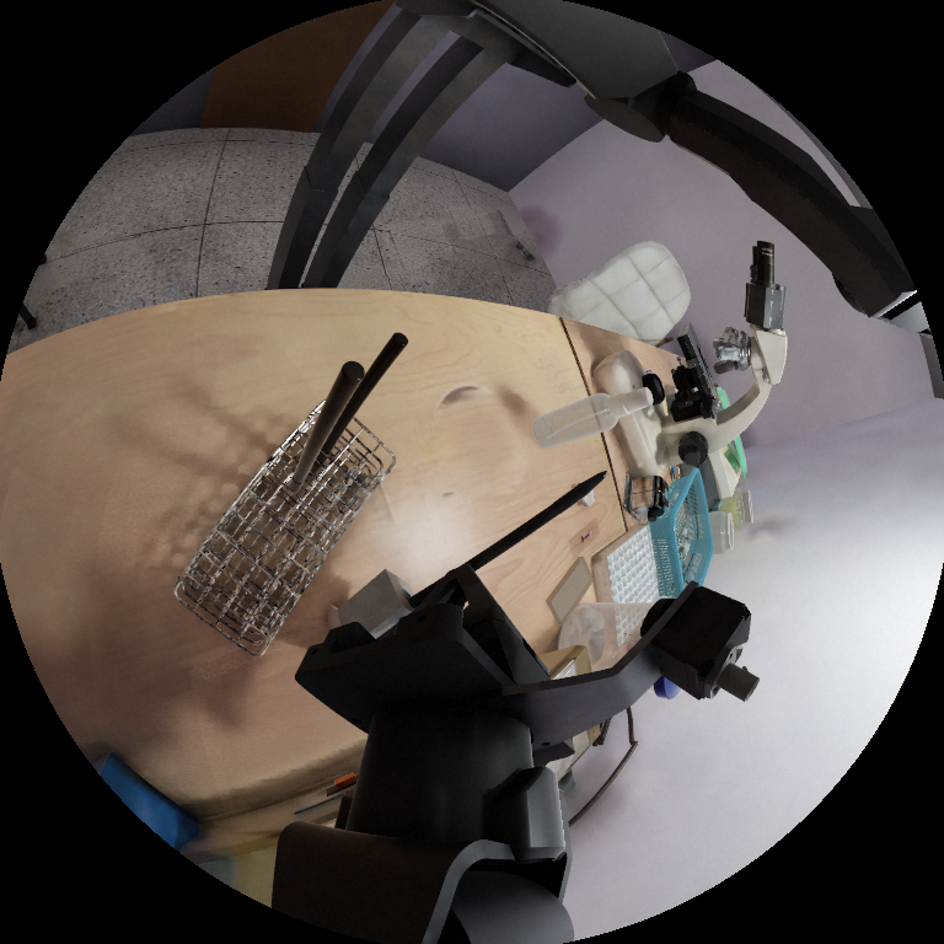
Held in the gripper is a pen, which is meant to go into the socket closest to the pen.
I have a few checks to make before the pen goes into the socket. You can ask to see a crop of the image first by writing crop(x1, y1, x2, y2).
crop(350, 530, 480, 660)
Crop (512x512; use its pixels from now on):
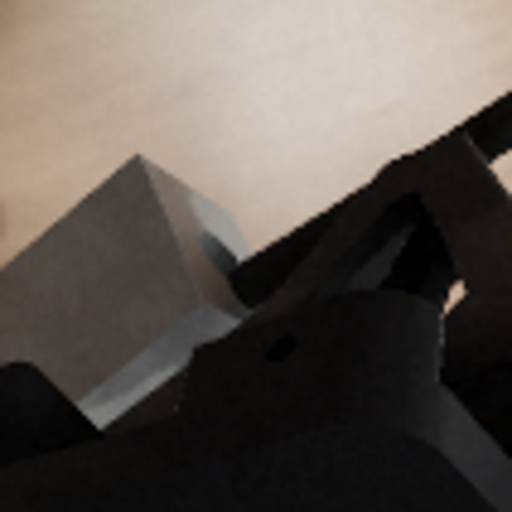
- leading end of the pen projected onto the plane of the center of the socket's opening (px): (235, 295)

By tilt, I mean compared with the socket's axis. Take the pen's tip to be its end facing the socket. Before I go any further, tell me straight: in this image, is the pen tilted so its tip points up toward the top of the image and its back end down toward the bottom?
Yes

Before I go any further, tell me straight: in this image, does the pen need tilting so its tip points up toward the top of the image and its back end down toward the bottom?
No

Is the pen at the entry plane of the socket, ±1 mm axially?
yes
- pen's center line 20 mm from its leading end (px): (345, 227)
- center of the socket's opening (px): (223, 259)
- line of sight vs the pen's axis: 72°
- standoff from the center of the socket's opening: 1.0 mm
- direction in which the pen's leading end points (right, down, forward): [-0.83, 0.55, -0.06]

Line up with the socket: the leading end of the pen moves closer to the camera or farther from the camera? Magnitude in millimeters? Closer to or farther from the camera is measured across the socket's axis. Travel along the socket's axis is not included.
Can't tell exactly from this view: somewhere between 2.0 mm farther and 13.0 mm farther. A closer look or another angle would help.
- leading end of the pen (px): (239, 291)

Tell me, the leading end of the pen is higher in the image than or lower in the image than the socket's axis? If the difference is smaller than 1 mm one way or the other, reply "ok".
lower

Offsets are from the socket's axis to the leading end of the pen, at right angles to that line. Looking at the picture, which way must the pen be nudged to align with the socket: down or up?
Up
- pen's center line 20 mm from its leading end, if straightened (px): (334, 213)
